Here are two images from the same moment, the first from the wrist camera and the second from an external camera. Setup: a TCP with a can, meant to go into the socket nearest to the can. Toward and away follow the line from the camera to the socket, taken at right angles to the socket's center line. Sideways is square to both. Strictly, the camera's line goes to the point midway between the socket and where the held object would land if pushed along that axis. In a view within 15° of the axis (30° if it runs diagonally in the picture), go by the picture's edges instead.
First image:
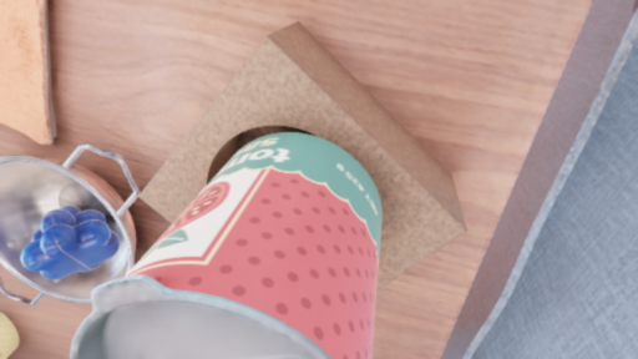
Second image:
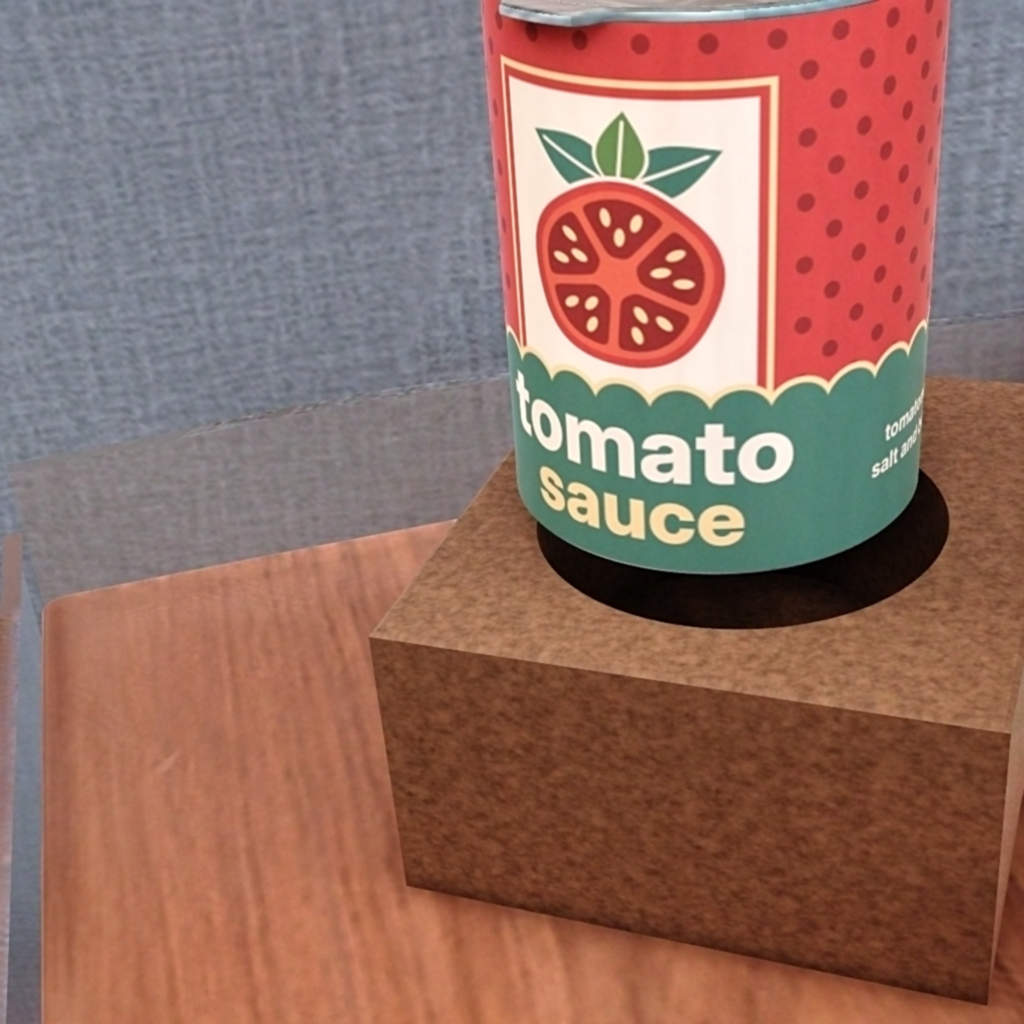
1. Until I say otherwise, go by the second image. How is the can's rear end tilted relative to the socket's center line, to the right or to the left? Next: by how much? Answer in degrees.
right, 0.9 degrees
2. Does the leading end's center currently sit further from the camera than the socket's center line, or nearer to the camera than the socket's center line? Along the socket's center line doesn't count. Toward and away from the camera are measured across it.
further
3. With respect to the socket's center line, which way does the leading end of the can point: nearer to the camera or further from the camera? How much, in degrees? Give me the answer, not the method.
0.0 degrees
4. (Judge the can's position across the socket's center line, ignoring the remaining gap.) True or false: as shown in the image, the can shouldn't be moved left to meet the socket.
True
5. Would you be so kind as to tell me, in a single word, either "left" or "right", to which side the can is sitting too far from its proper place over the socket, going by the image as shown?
left
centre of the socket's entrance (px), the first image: (283, 202)
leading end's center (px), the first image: (298, 209)
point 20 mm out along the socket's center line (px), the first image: (270, 230)
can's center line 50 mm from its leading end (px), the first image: (258, 302)
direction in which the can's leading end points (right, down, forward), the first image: [0.18, -0.46, 0.87]
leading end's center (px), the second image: (714, 470)
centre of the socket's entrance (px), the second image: (738, 513)
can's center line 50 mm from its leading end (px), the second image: (712, 173)
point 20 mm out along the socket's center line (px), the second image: (736, 402)
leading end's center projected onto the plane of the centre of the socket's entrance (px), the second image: (714, 495)
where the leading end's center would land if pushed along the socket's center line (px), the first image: (301, 203)
